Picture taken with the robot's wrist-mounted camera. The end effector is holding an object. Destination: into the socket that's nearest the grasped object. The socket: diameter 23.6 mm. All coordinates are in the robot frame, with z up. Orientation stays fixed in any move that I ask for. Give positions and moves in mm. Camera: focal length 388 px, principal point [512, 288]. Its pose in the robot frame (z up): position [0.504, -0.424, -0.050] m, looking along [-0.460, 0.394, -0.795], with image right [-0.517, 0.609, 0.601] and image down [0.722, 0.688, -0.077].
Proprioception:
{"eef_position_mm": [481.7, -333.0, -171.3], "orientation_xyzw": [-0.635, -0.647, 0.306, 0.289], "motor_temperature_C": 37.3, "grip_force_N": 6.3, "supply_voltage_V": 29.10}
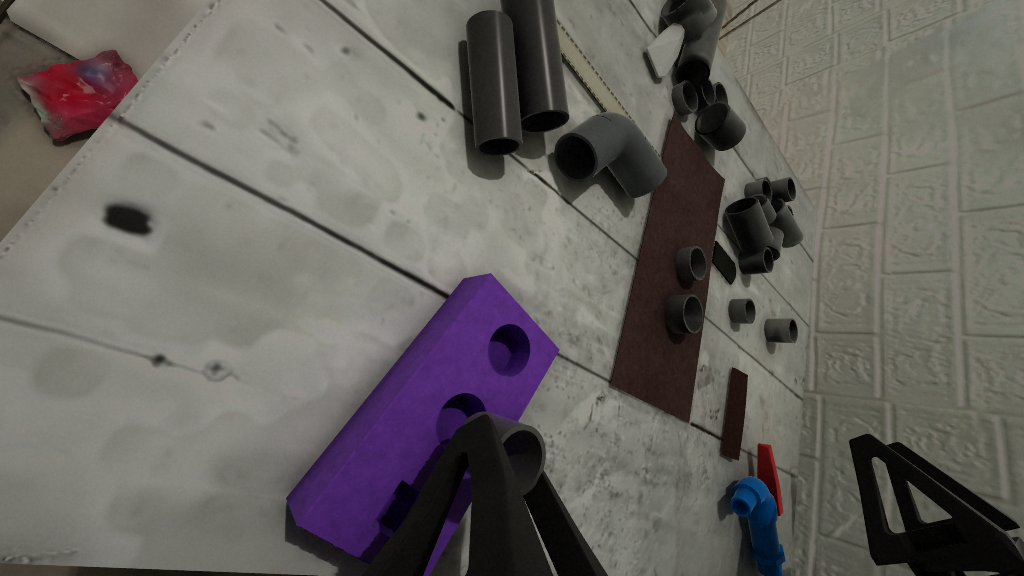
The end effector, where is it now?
[481.7, -333.0, -171.3]
